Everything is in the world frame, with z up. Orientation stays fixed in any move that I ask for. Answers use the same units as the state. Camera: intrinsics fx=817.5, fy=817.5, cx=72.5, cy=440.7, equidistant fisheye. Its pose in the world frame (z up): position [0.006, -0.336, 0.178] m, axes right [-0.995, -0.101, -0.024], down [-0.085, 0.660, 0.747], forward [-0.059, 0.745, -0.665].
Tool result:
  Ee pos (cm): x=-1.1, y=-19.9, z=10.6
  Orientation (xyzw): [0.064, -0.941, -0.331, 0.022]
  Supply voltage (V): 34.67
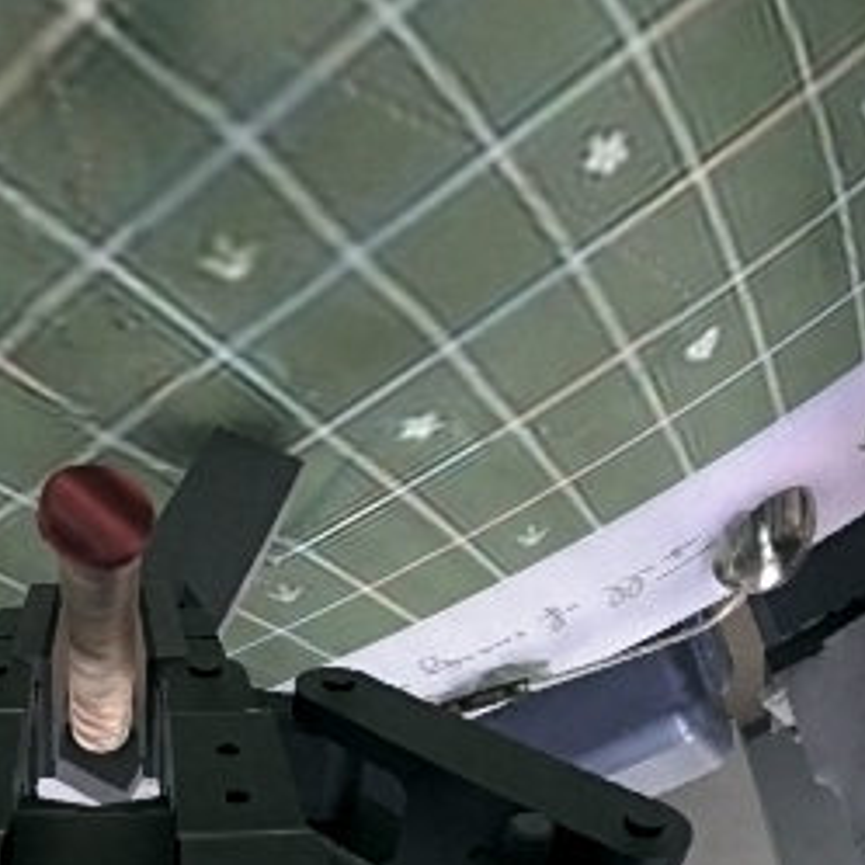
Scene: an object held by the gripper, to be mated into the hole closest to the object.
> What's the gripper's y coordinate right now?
-19.9
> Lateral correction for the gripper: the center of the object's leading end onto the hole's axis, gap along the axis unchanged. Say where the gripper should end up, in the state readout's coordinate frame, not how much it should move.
x=-1.1, y=-19.9, z=10.1
